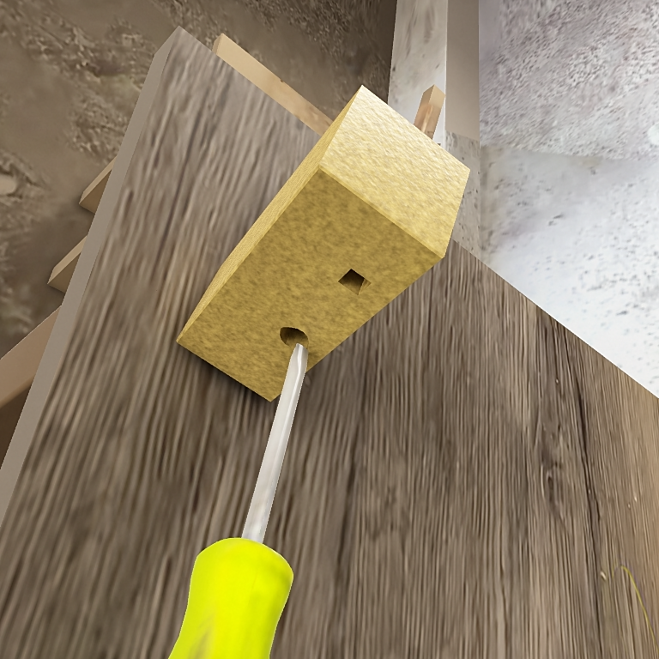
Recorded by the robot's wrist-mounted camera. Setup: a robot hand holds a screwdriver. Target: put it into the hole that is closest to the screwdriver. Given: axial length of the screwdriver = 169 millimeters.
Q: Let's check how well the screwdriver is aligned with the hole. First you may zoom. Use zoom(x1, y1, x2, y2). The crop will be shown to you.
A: zoom(230, 310, 360, 440)
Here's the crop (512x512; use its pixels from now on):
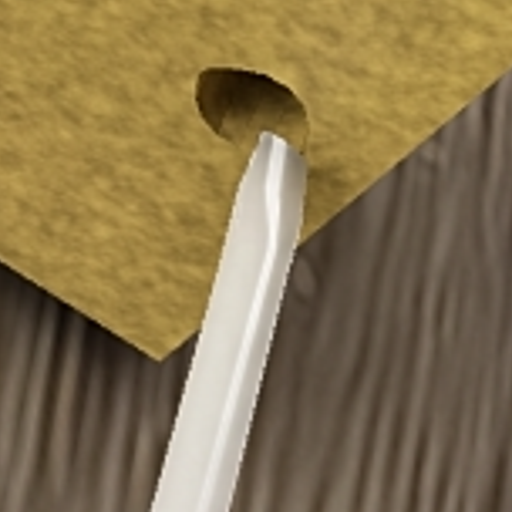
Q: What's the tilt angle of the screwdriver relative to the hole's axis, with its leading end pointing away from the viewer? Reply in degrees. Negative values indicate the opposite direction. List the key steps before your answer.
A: If it were straight, the screwdriver would be seen about 52° from end-on
It's seen about 42° from end-on
Its tail end leans 52 - 42 = 10° toward the viewer, so its leading end points away from the viewer
Final answer: +10
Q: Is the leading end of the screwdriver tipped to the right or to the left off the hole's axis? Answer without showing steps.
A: Left
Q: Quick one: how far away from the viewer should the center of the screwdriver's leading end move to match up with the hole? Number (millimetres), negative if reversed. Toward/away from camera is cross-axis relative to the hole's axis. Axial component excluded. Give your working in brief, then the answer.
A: Leading end at (285, 148), hole at (252, 111)
Gap along the axis ≈ 0.8 mm
Pushed straight in, it lands at (288, 141)
Its miss has a component of 12.0 px away from the viewer
Scale that way ≈ 7.97 px/mm
Offset = 12.0 / 7.97 = 1.5 mm
Final answer: -1.5
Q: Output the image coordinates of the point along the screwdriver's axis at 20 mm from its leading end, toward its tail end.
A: (238, 326)
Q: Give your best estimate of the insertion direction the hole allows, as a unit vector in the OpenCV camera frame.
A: [0.29, -0.71, 0.64]
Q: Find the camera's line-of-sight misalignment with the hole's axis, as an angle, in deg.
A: 52
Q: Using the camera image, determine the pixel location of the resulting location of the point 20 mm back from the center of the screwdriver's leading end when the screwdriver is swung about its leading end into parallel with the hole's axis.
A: (198, 345)
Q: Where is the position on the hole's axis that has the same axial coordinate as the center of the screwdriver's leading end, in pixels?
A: (249, 118)
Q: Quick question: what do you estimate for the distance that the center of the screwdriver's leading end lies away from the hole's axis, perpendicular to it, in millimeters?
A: 3.8
